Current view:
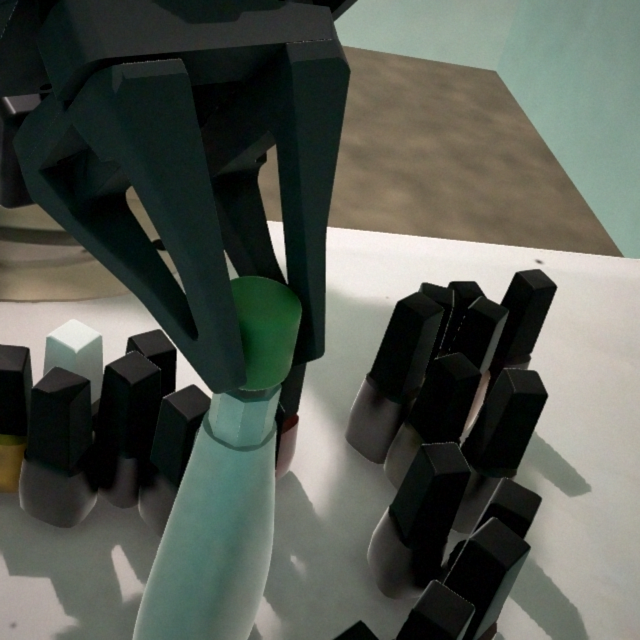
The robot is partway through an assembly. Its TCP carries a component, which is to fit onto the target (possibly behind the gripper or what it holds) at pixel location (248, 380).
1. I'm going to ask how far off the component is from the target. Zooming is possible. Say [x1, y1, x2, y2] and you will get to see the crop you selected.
[170, 250, 340, 420]
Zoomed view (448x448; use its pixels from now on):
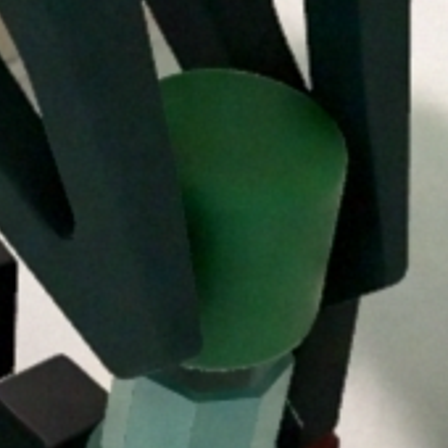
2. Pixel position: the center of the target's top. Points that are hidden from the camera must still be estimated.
[207, 343]
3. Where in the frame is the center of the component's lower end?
[204, 302]
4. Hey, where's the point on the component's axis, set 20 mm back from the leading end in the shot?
[230, 145]
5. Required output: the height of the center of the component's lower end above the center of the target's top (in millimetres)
4 mm
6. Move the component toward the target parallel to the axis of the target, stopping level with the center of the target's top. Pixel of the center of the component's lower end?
[198, 331]
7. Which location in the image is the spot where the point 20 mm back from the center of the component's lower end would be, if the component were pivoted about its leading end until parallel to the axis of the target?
[235, 148]
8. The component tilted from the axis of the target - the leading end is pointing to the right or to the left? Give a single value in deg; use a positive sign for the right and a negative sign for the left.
1
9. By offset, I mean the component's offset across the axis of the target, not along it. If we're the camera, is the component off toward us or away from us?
away from us
